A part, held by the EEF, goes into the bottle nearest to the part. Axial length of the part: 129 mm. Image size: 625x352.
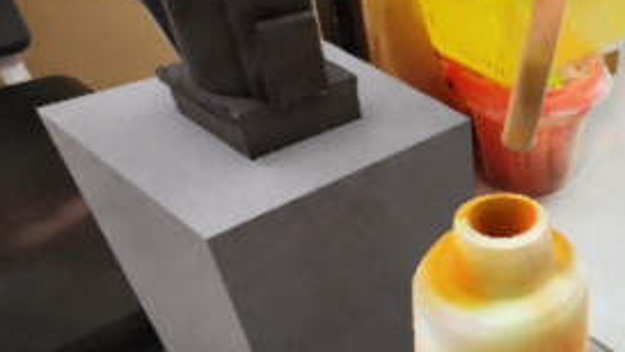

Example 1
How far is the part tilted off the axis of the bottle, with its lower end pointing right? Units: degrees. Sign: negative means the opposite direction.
-4.0
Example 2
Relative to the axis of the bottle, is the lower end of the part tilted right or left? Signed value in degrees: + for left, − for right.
4.0
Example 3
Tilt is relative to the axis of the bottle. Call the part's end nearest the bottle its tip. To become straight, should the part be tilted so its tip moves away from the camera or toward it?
It should be tilted so its tip moves toward the camera.
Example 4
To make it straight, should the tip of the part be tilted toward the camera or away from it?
The tip should be tilted 10.2° toward the camera.
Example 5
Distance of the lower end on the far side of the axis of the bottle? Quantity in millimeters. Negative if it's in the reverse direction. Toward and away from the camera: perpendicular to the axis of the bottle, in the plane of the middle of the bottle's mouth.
3.9
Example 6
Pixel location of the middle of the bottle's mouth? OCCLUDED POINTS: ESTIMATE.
x=502, y=217
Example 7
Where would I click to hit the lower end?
x=518, y=143
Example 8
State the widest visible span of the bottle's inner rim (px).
67 px
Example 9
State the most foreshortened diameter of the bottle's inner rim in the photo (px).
40 px
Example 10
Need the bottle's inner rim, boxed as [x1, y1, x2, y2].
[468, 198, 535, 238]
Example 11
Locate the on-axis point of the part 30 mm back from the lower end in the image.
x=530, y=24
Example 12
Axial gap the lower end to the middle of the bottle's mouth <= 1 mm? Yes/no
no
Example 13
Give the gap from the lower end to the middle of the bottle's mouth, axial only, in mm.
17.5 mm
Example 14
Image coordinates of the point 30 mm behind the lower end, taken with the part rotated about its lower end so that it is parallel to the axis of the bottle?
x=518, y=9
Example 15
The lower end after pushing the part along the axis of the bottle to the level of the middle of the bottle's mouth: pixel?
x=518, y=206
